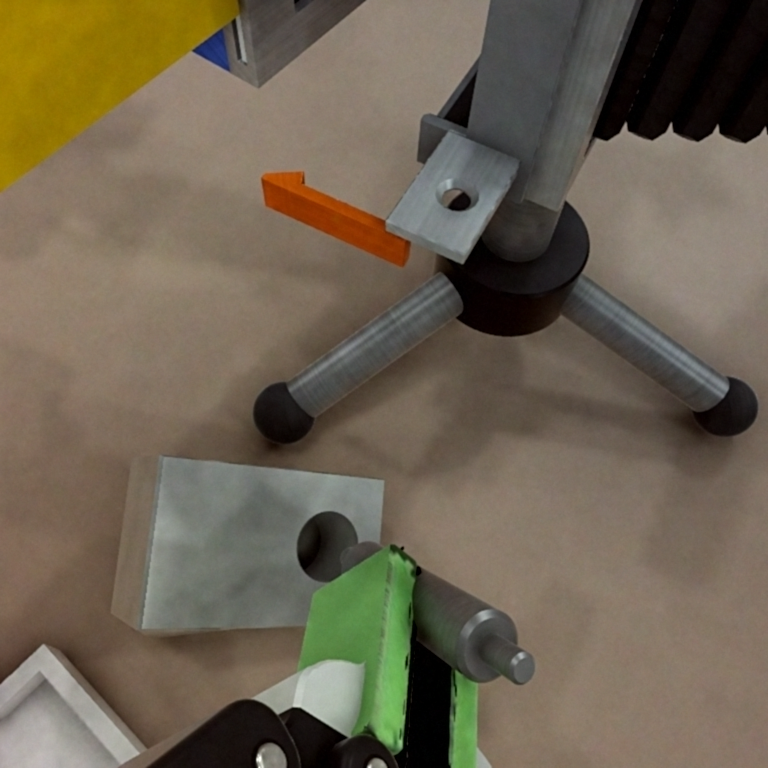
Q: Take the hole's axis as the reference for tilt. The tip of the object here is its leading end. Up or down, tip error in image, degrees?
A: Up 10°
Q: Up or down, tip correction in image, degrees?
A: Down 10°
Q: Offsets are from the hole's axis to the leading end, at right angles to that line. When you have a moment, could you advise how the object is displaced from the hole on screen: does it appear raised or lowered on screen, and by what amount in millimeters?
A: Lowered, 1.6 mm
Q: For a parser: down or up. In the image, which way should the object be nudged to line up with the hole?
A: up
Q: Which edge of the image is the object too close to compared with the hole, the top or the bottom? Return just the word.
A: bottom
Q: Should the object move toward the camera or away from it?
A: away
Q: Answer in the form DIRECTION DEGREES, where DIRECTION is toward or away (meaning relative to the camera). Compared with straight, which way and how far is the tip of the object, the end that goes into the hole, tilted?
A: away 6
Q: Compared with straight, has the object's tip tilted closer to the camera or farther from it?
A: Farther from the camera.
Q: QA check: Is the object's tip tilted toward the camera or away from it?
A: The tip is tilted 6° away from the camera.
